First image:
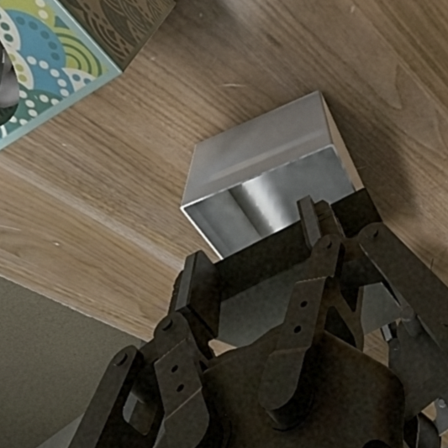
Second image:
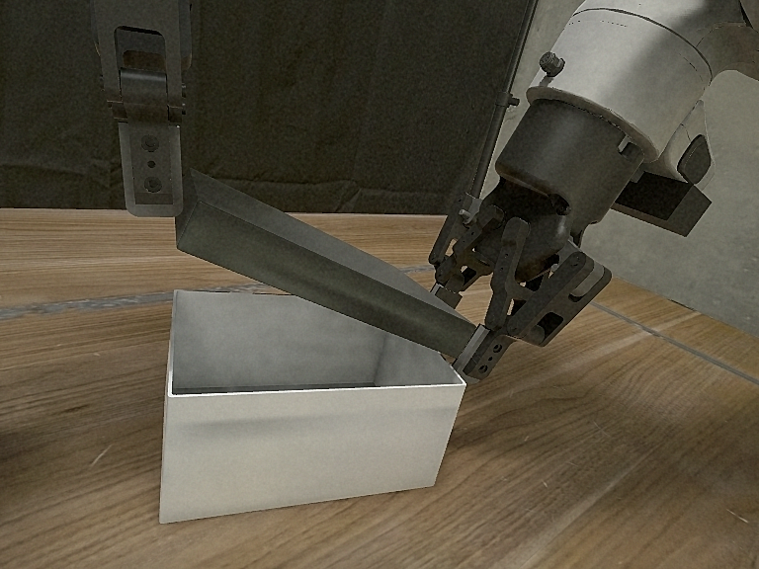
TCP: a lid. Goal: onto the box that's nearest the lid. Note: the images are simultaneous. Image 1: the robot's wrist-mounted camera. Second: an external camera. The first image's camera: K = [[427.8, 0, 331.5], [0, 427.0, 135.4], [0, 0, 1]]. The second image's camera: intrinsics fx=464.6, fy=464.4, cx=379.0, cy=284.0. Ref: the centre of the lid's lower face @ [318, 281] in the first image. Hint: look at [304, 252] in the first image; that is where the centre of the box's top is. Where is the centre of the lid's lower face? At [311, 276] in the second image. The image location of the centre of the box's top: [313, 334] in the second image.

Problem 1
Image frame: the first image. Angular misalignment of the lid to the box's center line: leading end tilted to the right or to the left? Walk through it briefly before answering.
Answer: Leading end at [318, 281]
10 mm back along its center line: [323, 295]
If it were straight, that would be at [320, 293]
The difference has a component of 3.1 px to the right
At about 1.56 px/mm, that's 3.1 / 1.56 = 2.0 mm
Its tail end leans asin(2.0 / 10) = 12° that way, so its leading end points to the left
Answer: left

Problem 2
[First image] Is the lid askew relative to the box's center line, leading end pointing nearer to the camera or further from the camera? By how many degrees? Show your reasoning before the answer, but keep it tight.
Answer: Leading end at [318, 281]
10 mm back along its center line: [323, 295]
If it were straight, that would be at [320, 293]
The difference has a component of 2.9 px further from the camera
At about 1.03 px/mm, that's 2.9 / 1.03 = 2.8 mm
Its tail end leans asin(2.8 / 10) = 16° that way, so its leading end points nearer to the camera
Answer: 16 degrees nearer

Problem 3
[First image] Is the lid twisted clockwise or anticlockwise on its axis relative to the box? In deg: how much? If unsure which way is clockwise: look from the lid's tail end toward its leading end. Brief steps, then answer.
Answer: Across its leading end, its midline runs from [242, 320] to [394, 242]
Matched to the box, that would run from [241, 319] to [394, 243]
So it's rolled about 1° anticlockwise
Answer: 1 degree anticlockwise

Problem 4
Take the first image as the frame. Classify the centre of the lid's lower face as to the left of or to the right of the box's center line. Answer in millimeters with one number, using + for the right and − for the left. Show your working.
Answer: Leading end at [318, 281], box at [304, 252]
Gap along the axis ≈ 34.4 mm
Pushed straight on, it lands at [312, 244]
Its miss has a component of 9.1 px to the right
Scale that way ≈ 1.37 px/mm
Offset = 9.1 / 1.37 = 6.6 mm
Answer: 6.6

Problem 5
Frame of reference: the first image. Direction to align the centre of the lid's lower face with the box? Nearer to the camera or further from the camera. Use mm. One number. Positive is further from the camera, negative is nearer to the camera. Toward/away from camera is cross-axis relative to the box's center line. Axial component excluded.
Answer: 7.3

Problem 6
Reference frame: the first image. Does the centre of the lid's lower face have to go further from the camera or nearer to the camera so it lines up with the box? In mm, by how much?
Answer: 7.3 mm further
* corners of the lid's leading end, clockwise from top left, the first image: [171, 284], [366, 185], [412, 279], [287, 343]
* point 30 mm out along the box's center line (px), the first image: [308, 285]
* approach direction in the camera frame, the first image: [-0.14, -0.50, 0.85]
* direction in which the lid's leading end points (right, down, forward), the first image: [-0.35, -0.69, 0.63]
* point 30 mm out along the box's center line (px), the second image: [322, 290]
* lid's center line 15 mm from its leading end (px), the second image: [323, 254]
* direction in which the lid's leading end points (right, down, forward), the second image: [-0.47, 0.87, 0.13]
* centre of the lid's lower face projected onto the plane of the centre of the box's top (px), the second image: [302, 327]

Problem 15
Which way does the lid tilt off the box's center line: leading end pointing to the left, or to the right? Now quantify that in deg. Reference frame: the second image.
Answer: 17 degrees left

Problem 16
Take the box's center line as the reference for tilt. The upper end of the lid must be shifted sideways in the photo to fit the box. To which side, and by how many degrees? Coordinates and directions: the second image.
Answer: Left, 17°

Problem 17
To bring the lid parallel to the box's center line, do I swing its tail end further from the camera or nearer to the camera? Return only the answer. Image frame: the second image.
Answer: nearer

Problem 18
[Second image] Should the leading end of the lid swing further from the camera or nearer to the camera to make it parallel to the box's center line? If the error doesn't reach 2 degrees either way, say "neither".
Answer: further
